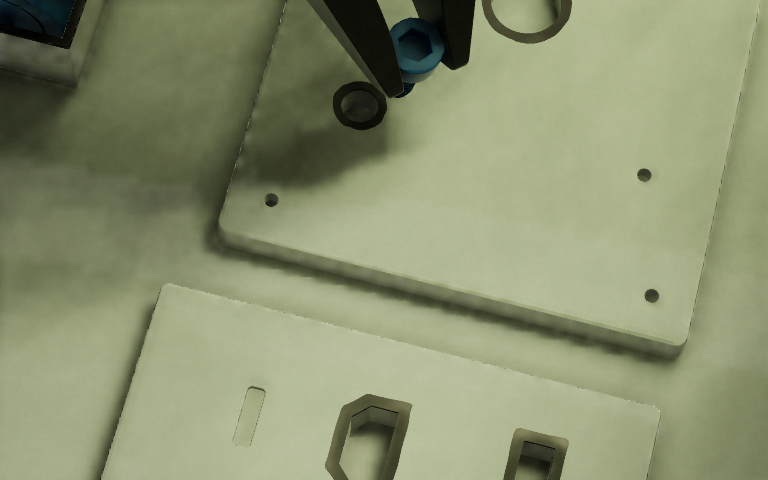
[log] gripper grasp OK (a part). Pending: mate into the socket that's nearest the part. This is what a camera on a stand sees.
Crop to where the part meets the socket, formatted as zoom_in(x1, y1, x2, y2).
zoom_in(330, 0, 510, 180)
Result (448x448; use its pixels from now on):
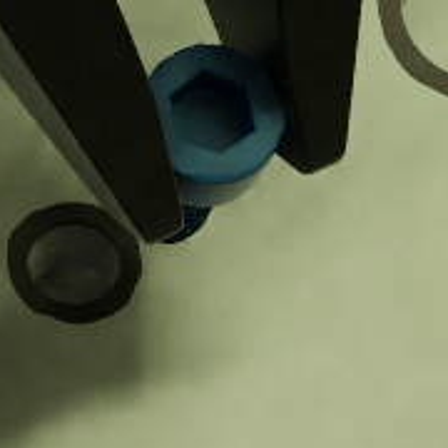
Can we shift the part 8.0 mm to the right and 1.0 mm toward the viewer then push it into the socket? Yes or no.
No. That move goes the wrong way. Swing the part's upper end 7° to the left and 9° away from the viewer, pivoting on its lower end. Shift the part 8.0 mm to the left and 1.0 mm toward the viewer. Then guide it straight in.
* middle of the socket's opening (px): (74, 262)
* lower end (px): (164, 202)
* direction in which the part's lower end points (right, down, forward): [-0.14, 0.21, 0.97]
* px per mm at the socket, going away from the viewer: 9.5
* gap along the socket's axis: 12.3 mm
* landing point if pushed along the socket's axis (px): (159, 259)
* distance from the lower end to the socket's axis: 8.1 mm
